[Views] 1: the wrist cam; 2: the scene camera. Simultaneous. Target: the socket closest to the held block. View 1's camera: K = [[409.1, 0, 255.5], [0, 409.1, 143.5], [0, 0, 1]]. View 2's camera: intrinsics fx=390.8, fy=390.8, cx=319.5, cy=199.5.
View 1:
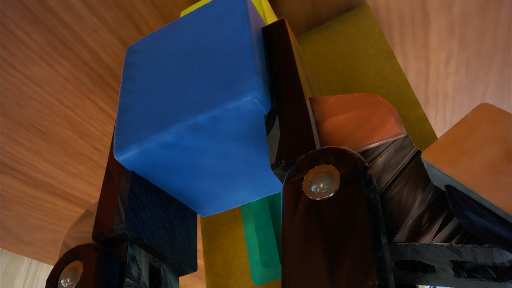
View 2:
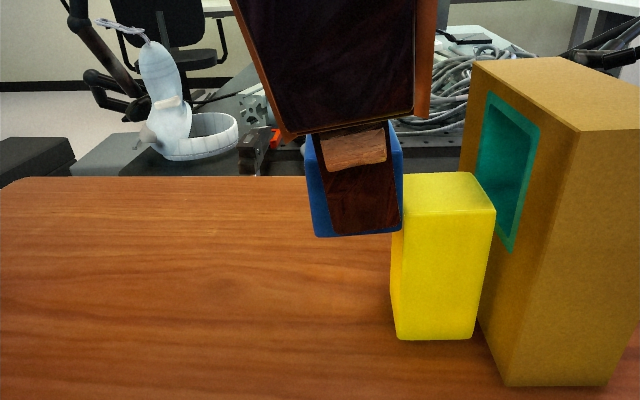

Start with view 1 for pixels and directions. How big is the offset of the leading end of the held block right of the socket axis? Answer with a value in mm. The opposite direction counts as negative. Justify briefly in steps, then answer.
Leading end at [251, 145], socket at [302, 197]
Gap along the axis ≈ 35.1 mm
Pushed straight in, it lands at [301, 197]
Its miss has a component of 1.2 px left
Scale that way ≈ 3.11 px/mm
Offset = 1.2 / 3.11 = 0.4 mm
Answer: -0.4

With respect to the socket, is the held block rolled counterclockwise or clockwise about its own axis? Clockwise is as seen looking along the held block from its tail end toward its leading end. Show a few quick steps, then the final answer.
Across its leading end, its midline runs from [200, 166] to [308, 123]
Matched to the socket, that would run from [200, 167] to [308, 121]
So it's rolled about 2° clockwise
Answer: clockwise

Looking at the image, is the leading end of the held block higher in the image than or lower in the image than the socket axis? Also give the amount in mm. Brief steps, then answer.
Leading end at [251, 145], socket at [302, 197]
Gap along the axis ≈ 35.1 mm
Pushed straight in, it lands at [301, 197]
Its miss has a component of 0.3 px down in the image
Scale that way ≈ 3.01 px/mm
Offset = 0.3 / 3.01 = 0.1 mm
Answer: 0.1 mm lower

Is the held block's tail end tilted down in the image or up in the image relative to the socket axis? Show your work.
Leading end at [251, 145]
30 mm back along its center line: [178, 67]
If it were straight, that would be at [181, 71]
The difference has a component of 5.3 px up in the image
At about 4.15 px/mm, that's 5.3 / 4.15 = 1.3 mm
Its tail end leans asin(1.3 / 30) = 2° that way, so its leading end points down in the image
Answer: up

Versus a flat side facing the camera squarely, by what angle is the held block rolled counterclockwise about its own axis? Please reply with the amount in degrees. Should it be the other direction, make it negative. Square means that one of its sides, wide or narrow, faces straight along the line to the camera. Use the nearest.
-28

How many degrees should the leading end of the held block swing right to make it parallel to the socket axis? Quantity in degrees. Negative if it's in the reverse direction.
-1

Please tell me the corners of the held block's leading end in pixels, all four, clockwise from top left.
[198, 119], [297, 76], [322, 180], [201, 221]

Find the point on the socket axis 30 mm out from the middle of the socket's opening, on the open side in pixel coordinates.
[262, 154]

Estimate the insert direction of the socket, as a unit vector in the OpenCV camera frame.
[0.43, 0.46, 0.78]

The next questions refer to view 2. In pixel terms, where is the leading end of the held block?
[396, 172]

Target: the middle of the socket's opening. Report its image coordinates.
[498, 167]

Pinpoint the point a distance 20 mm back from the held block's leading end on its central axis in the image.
[339, 177]

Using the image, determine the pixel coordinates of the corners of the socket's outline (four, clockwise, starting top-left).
[489, 102], [532, 137], [508, 239], [475, 188]

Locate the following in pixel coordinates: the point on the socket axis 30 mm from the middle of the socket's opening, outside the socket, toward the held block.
[410, 171]

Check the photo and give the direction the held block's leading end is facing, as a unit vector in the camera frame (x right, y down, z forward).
[0.99, -0.08, -0.06]

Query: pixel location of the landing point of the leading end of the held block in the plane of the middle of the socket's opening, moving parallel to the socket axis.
[499, 168]

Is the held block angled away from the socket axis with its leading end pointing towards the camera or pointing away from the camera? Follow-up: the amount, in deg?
0 deg
